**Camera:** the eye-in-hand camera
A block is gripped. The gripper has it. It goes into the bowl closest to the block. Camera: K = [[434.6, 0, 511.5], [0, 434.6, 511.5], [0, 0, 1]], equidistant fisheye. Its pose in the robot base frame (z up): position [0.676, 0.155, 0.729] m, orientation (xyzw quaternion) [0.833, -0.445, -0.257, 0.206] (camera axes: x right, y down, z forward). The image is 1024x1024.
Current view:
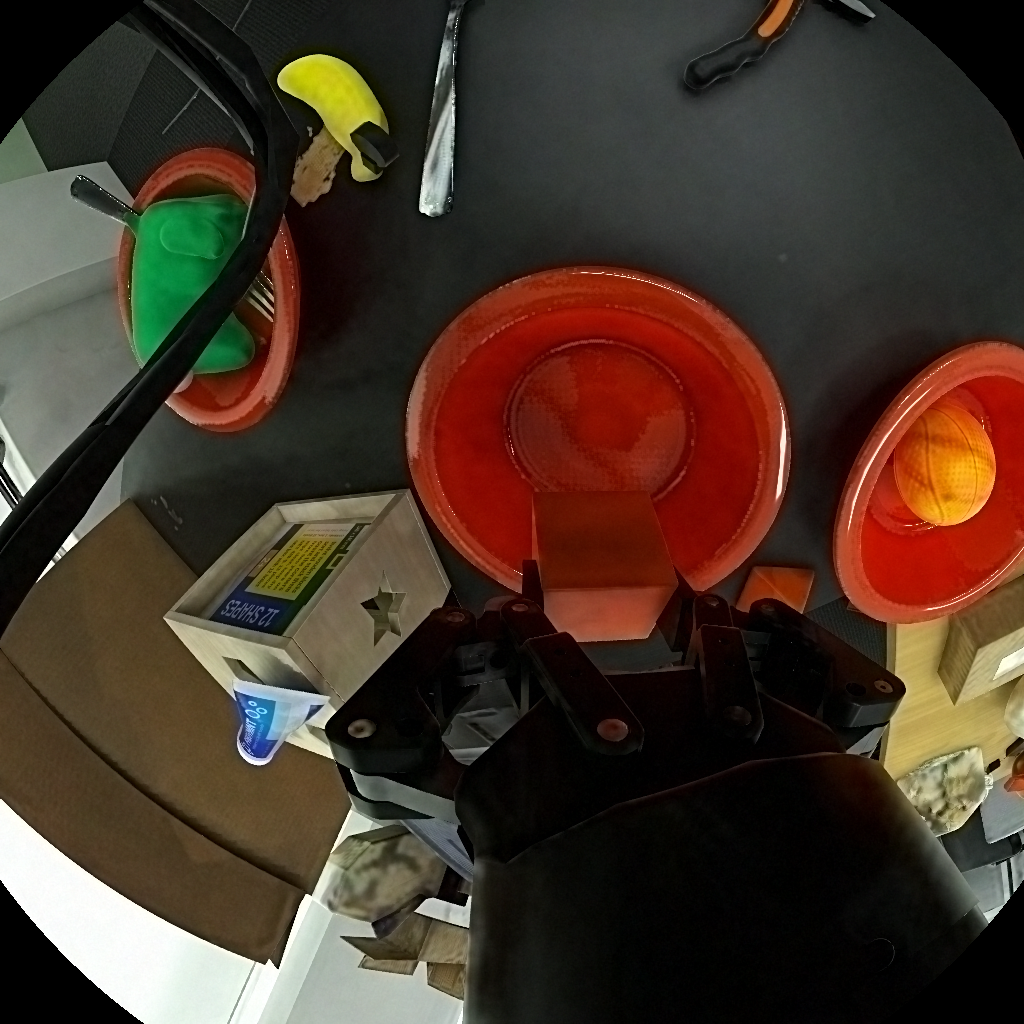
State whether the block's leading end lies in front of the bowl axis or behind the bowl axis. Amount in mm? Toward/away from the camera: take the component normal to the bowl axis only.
15 mm behind
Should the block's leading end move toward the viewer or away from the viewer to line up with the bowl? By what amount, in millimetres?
15 mm toward
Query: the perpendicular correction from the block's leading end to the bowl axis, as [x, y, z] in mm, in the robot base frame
[12.8, 8.7, 0.0]
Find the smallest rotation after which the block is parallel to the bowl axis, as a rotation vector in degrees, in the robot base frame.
[-19, 7, 0]
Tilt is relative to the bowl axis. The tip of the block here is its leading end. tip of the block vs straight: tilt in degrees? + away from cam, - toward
-15°
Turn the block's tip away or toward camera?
away
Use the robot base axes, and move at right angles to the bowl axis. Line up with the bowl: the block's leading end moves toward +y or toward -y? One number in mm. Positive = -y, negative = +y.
-9
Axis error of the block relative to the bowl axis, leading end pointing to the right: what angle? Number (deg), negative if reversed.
-14
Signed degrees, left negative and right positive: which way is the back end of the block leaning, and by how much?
+14°
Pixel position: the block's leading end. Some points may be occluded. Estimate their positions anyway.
(585, 525)
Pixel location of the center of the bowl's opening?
(589, 479)
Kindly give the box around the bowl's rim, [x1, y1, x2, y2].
[430, 306, 759, 597]
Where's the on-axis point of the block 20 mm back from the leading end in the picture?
(590, 565)
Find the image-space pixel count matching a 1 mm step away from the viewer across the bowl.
2.0
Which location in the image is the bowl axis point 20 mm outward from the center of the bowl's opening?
(584, 504)
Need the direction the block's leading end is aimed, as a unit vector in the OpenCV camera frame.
[0.01, -0.78, 0.63]
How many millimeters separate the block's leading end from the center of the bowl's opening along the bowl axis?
13 mm
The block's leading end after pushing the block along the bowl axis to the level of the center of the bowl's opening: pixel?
(588, 508)
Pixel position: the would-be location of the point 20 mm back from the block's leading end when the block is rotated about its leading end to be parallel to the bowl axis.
(579, 555)
